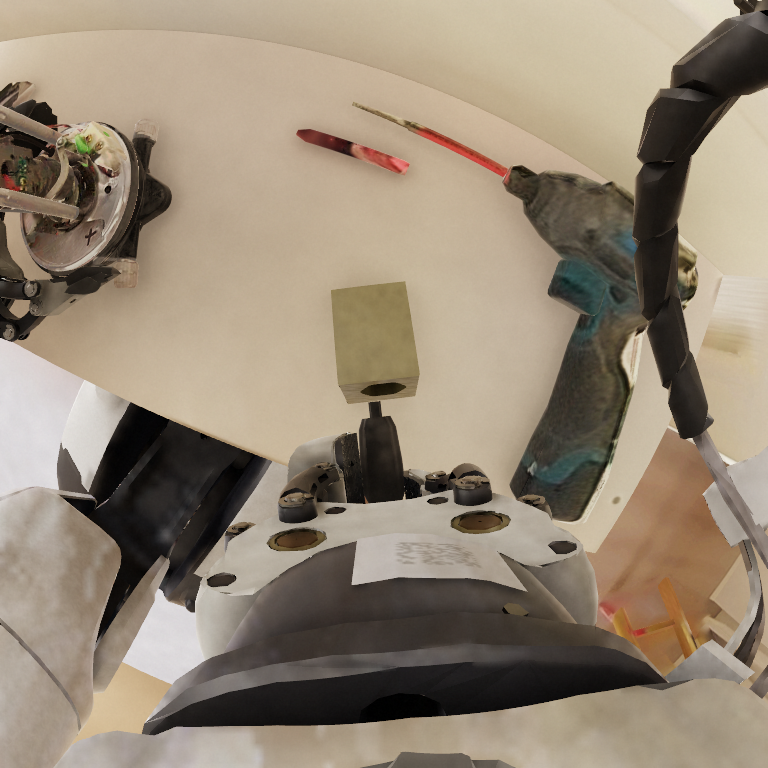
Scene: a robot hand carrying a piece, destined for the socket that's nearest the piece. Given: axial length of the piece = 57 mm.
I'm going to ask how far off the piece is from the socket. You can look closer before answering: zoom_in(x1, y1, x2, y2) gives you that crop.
zoom_in(280, 360, 490, 570)
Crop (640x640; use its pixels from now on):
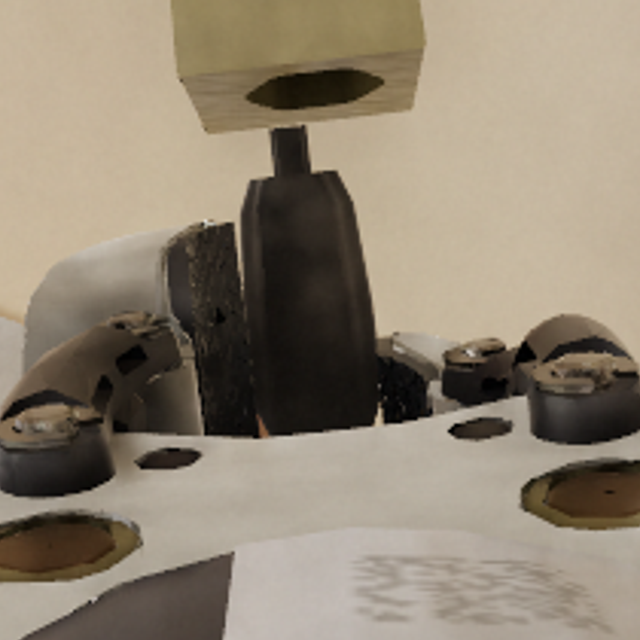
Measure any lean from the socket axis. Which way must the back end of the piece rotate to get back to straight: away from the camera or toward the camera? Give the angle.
Toward the camera, 12°
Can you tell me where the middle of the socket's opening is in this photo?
(314, 90)
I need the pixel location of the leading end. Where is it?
(287, 127)
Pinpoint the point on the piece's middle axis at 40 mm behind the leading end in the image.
(318, 394)
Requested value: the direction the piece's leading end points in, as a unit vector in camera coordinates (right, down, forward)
[-0.11, -0.99, 0.08]
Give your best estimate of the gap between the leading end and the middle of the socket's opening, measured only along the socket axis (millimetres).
6 mm
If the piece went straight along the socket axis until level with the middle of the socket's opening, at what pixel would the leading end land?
(283, 91)
